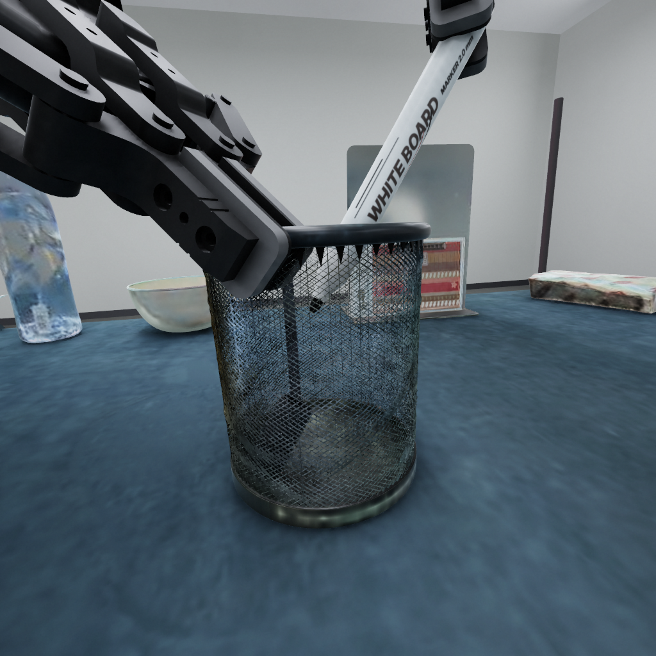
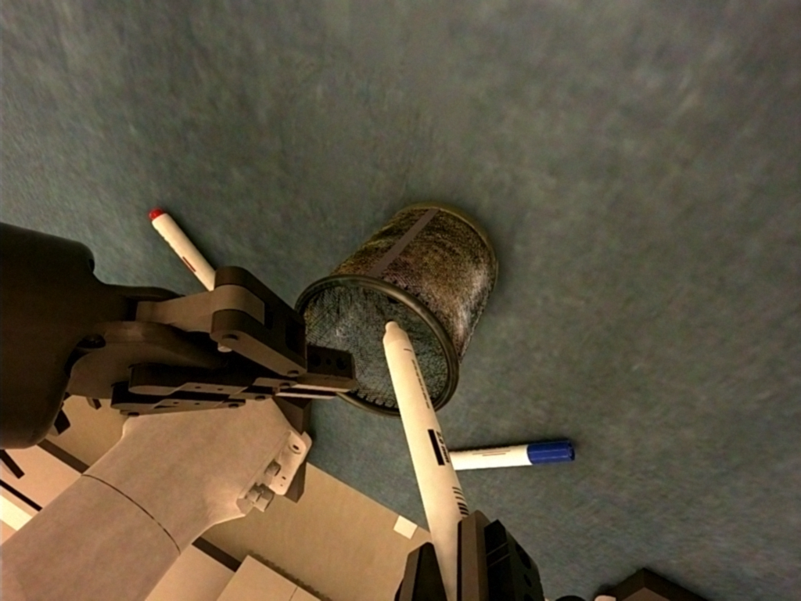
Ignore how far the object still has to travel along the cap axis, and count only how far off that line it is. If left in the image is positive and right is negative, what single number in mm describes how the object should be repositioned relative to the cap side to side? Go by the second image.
-8.2 mm

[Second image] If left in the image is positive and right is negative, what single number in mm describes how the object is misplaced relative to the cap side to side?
+8.2 mm

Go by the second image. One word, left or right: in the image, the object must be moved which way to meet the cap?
right

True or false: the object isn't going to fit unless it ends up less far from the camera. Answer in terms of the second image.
False
